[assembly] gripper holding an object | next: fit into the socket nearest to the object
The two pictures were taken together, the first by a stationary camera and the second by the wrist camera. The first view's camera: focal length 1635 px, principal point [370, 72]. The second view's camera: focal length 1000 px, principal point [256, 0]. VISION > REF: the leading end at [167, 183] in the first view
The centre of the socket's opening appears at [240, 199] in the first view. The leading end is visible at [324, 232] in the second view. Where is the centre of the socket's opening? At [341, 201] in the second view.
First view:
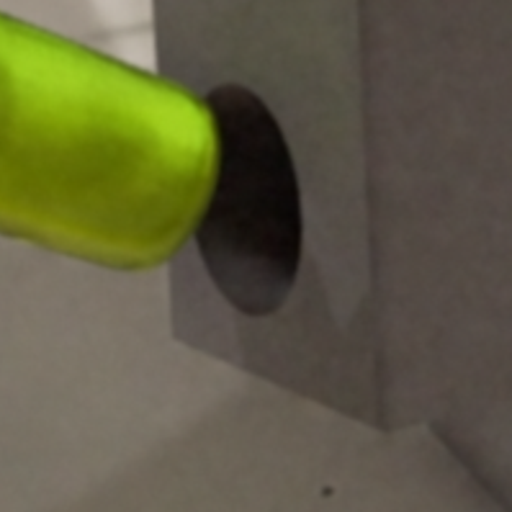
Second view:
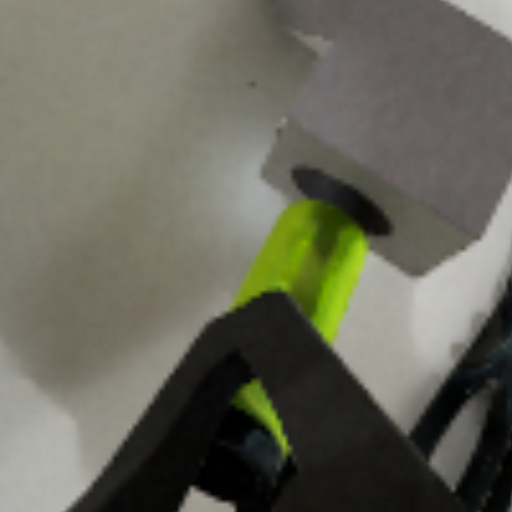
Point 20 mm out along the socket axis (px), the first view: [35, 233]
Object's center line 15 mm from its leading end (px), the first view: [22, 132]
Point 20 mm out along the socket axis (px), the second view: [285, 294]
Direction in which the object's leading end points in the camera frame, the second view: [0.38, -0.52, 0.76]
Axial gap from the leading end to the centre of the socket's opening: 7 mm
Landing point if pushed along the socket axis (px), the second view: [344, 198]
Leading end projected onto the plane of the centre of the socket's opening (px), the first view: [239, 172]

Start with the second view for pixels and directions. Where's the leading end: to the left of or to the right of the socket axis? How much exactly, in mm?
0 mm

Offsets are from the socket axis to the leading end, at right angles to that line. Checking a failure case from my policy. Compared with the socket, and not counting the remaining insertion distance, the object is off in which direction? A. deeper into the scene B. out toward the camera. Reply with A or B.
B

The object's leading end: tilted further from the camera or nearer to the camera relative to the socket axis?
Further

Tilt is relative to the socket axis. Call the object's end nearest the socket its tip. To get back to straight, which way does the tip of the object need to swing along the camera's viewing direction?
Toward the camera

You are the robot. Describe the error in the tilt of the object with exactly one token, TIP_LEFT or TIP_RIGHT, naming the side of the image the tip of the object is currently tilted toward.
TIP_LEFT

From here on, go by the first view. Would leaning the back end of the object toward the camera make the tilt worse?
Yes

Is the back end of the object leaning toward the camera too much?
Yes

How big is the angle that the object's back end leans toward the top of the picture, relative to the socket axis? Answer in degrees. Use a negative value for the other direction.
23.7

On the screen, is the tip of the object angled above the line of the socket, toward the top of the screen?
No
